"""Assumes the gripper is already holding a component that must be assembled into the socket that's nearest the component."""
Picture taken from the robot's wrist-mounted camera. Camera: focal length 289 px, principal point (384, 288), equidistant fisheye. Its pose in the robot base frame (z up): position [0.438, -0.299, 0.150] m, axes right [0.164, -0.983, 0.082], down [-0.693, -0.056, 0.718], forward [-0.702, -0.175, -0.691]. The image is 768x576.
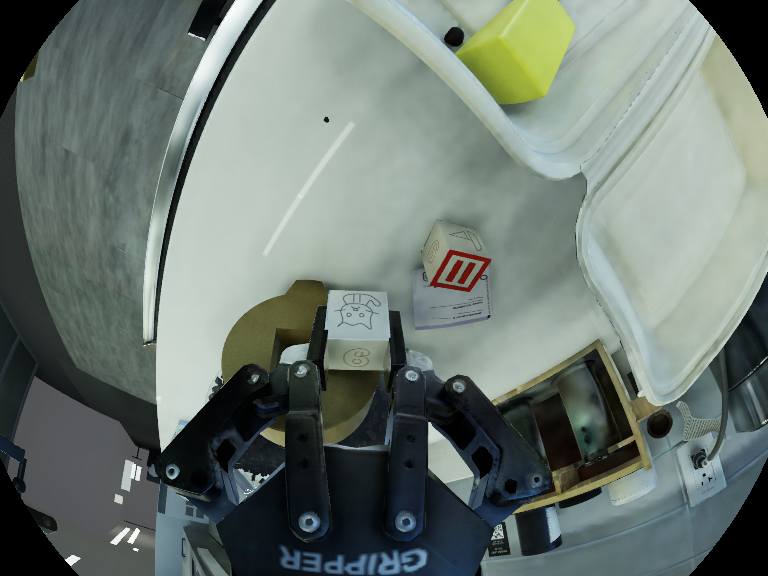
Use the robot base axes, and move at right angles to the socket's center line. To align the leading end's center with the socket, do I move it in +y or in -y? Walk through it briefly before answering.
Move right ≈ -31.8 mm, along [0.00, -1.00, -0.02]
Move away from the camera ≈ 2.5 mm, along [0.00, 0.02, -1.00]
y: -31.8 × -1.0 + 2.5 × 0.02 = 31.8 mm
So: +y
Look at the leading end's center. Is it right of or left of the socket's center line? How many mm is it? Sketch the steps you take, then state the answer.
Leading end at (355, 346), socket at (300, 352)
Gap along the axis ≈ 12.4 mm
Pushed straight in, it lands at (354, 357)
Its miss has a component of 54.1 px right
Scale that way ≈ 1.7 px/mm
Offset = 54.1 / 1.7 = 31.8 mm
So: right, 31.8 mm
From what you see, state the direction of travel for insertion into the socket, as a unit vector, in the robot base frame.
[-1.00, 0.00, 0.00]
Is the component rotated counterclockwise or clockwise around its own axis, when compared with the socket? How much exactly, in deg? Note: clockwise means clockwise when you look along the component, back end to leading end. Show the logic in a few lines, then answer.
Across its leading end, its midline runs from (328, 345) to (382, 347)
Matched to the socket, that would run from (328, 346) to (382, 346)
So it's rolled about 2° clockwise
So: clockwise, 2 degrees
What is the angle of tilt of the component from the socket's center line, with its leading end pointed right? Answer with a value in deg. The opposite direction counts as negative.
4
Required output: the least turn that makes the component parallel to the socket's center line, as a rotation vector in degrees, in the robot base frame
[0, 0, -4]
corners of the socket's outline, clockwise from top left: (276, 328), (329, 331), (327, 380), (268, 376)
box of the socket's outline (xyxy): [268, 328, 329, 380]
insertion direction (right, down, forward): [-0.16, 0.69, 0.70]
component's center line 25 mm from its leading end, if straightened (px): (360, 319)
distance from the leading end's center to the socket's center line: 31.9 mm
